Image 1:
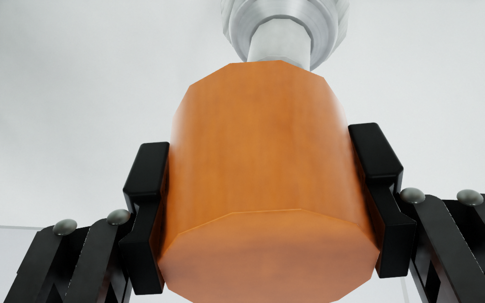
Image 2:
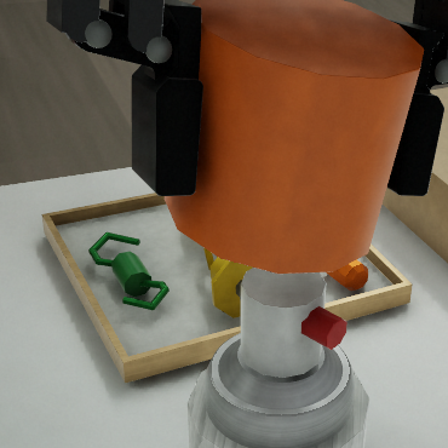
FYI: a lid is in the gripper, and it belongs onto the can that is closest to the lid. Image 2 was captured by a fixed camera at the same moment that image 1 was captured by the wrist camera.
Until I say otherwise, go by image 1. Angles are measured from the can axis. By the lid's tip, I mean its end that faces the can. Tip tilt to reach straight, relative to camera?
2° away from the camera.

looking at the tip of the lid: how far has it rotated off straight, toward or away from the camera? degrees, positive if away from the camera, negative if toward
-2°

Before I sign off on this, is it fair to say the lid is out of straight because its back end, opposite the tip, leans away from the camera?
Yes

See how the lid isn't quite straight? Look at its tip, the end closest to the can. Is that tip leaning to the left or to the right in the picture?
Left

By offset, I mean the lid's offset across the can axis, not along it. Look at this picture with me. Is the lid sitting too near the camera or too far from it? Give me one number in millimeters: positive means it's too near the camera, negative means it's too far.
-1 mm

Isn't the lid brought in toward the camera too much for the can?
No

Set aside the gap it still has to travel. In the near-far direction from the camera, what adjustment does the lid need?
Move it nearer the camera.

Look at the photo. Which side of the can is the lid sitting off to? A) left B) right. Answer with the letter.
A
